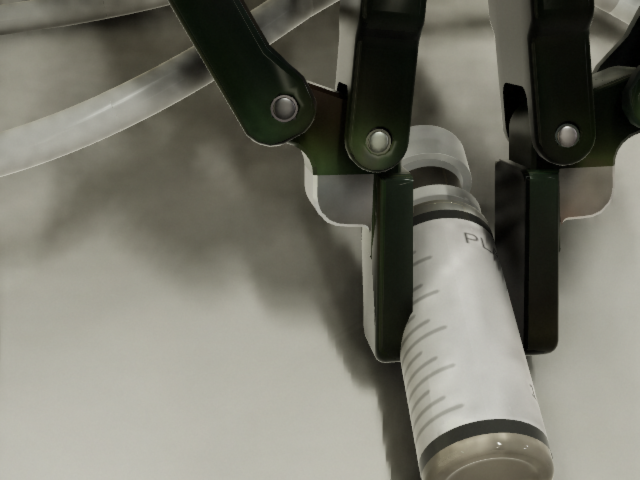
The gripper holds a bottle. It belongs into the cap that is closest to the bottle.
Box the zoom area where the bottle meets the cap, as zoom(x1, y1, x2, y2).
zoom(250, 70, 620, 440)
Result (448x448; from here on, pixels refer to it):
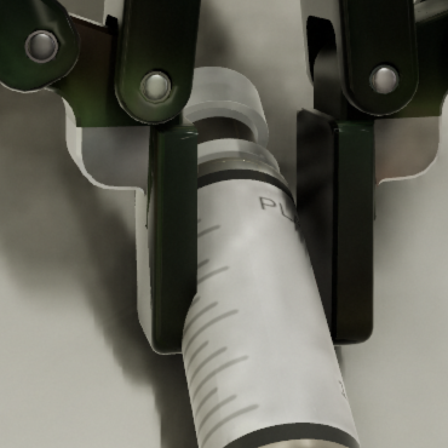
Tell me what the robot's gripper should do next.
It's lined up and straight, so push it straight in.
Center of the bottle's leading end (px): (212, 147)
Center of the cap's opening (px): (210, 143)
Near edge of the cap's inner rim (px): (203, 109)
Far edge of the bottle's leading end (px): (218, 177)
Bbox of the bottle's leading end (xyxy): [168, 115, 255, 178]
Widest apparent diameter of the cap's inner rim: 96 px
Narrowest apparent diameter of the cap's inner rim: 67 px
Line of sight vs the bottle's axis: 45 degrees
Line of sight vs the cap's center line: 45 degrees
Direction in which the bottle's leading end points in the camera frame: [-0.09, -0.72, 0.69]
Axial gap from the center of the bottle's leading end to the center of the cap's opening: 1.1 mm
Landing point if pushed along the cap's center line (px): (211, 143)
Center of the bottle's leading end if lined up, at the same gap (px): (211, 147)
